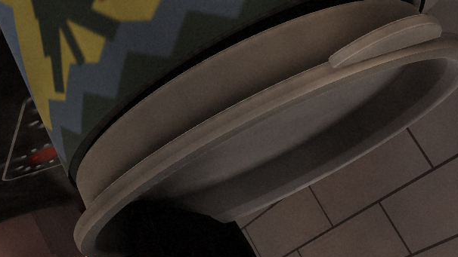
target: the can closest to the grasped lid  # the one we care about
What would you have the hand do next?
Shift the grasped lid 1 mm to the right and 3 mm away from the viewer. Then guide it straight in.
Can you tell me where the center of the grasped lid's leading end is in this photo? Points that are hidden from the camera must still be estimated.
(248, 114)
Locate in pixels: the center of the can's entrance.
(248, 103)
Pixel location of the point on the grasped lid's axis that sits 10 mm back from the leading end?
(276, 169)
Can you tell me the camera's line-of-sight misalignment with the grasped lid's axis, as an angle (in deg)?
74 deg
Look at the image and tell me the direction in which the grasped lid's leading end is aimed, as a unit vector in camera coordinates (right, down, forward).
[-0.42, -0.88, 0.25]
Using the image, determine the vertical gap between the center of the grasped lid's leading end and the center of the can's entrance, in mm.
3 mm
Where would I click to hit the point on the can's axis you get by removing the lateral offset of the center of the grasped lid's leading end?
(255, 117)
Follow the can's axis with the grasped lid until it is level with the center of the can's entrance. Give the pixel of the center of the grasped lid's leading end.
(241, 100)
